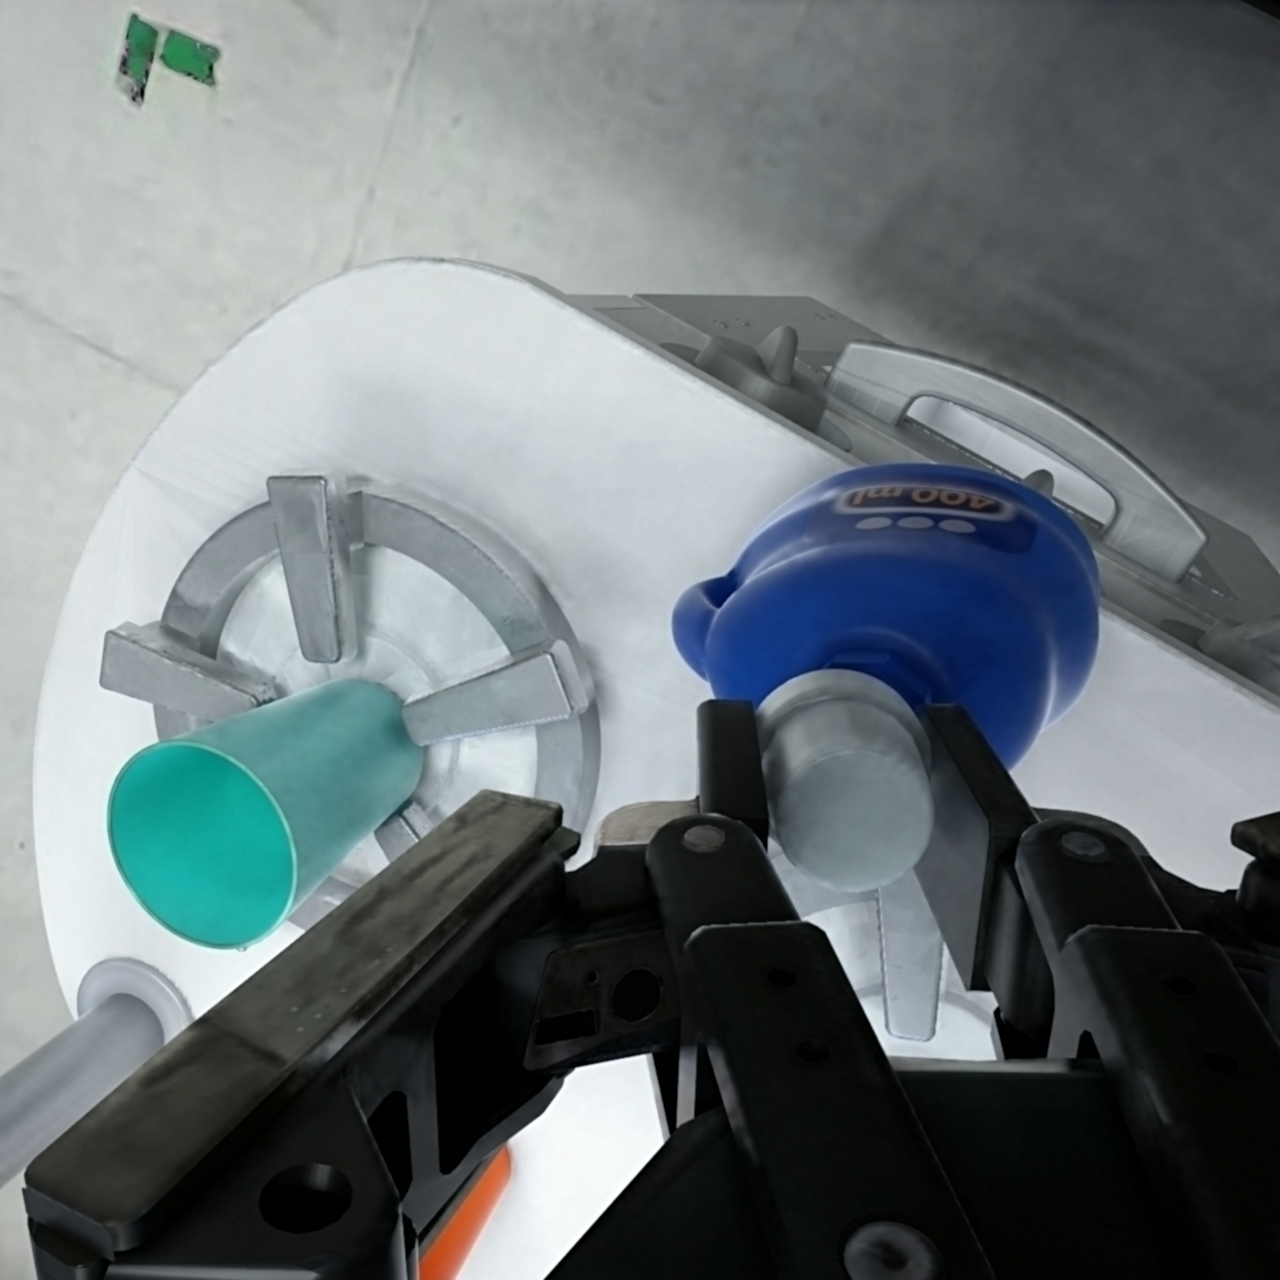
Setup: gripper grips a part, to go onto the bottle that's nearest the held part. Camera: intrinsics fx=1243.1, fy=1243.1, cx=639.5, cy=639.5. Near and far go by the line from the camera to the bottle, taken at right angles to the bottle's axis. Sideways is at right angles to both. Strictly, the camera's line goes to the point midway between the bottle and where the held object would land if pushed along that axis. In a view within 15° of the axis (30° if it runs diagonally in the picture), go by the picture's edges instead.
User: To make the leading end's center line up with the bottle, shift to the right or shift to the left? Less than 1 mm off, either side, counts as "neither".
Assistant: Right

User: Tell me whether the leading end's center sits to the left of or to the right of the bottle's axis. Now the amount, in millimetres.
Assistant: Left, 1.8 mm

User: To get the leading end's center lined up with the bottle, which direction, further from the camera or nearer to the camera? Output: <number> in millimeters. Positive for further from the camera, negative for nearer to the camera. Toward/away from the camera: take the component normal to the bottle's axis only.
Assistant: -1.4

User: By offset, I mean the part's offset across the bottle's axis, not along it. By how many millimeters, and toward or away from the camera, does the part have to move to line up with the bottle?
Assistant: 1.4 mm toward the camera.

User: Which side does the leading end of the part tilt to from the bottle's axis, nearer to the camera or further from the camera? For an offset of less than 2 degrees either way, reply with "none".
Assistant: Further

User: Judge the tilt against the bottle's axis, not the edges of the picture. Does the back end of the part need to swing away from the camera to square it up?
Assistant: Yes

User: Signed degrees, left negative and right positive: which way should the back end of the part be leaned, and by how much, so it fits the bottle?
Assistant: -14°

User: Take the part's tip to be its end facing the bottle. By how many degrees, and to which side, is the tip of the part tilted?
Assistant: 14° to the left

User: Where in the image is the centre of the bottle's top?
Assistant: [861, 723]

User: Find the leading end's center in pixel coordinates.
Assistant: [831, 755]

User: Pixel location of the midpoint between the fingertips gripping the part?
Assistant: [826, 766]

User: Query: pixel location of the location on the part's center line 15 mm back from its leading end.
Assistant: [845, 794]

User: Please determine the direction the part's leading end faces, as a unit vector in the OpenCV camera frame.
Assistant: [0.04, -0.24, 0.97]

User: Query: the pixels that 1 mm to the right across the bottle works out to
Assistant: 7.0

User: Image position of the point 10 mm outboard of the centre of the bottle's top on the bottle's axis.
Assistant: [850, 746]

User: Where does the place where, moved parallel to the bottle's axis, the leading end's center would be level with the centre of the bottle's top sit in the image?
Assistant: [846, 726]
